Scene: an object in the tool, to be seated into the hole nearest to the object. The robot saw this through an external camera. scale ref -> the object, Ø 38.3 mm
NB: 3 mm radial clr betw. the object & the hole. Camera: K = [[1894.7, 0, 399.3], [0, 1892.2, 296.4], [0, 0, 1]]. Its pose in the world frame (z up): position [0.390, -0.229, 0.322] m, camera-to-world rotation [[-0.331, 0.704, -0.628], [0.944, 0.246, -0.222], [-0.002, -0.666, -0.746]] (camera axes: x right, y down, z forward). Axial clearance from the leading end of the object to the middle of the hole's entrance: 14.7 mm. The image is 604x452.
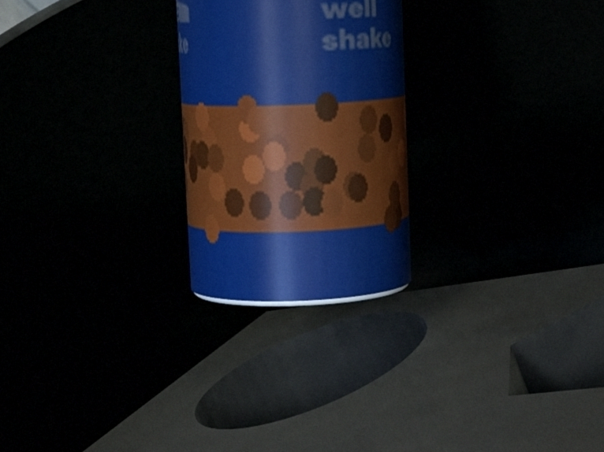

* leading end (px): (301, 288)
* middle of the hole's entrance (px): (310, 368)
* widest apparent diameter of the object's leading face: 220 px
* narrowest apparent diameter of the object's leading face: 34 px
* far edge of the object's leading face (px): (291, 273)
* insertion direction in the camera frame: [0.35, 0.89, 0.28]
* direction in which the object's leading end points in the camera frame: [0.03, 0.99, 0.16]
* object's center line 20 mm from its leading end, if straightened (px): (259, 185)
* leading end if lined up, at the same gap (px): (280, 294)
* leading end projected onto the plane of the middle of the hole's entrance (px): (332, 362)
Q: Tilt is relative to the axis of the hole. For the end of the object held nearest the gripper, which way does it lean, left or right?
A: right
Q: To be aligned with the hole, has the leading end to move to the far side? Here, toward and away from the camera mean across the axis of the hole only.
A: yes
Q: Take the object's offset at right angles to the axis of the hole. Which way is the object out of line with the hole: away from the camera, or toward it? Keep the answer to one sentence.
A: It is out of line toward the camera.
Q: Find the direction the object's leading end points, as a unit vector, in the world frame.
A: [0.58, 0.24, -0.78]
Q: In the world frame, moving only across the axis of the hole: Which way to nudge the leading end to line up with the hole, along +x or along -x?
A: +x
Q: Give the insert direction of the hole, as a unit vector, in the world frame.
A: [0.34, 0.49, -0.80]
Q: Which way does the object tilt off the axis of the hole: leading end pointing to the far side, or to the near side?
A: near side
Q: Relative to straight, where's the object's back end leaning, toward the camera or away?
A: It's leaning away from the camera.
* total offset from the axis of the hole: 4.3 mm
